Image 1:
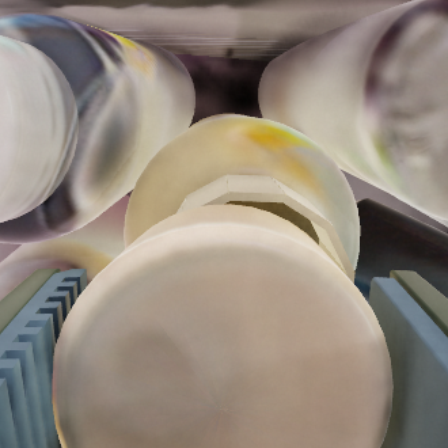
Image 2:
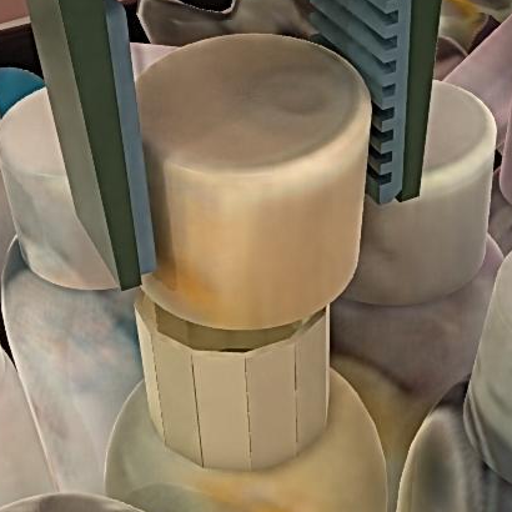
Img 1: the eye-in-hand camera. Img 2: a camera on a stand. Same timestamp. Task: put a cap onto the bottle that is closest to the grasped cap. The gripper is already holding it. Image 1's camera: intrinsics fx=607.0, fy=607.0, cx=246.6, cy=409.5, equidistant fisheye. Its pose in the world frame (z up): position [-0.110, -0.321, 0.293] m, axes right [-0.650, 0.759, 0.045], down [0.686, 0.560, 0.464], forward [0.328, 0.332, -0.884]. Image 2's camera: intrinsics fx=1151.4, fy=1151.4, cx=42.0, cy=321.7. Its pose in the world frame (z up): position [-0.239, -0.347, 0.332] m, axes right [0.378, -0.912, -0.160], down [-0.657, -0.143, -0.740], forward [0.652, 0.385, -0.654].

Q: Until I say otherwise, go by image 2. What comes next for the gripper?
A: Swing the cap's rear end 2° left and 4° away from the camera, pivoting on its leading end. Move the cap 2.4 mm left and 6.0 mm toward the camera. Then slide it straight on.
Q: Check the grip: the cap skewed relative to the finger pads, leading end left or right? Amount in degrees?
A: 0°
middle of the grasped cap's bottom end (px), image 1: [224, 330]
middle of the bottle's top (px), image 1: [252, 294]
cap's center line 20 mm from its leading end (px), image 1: [225, 372]
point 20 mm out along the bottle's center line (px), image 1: [260, 338]
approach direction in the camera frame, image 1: [-0.04, -0.46, 0.88]
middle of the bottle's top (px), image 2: [230, 291]
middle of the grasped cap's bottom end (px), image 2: [242, 250]
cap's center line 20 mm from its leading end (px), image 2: [241, 160]
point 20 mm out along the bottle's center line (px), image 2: [224, 199]
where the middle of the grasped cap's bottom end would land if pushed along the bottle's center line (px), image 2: [243, 269]
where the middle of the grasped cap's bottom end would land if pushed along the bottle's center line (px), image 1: [224, 321]
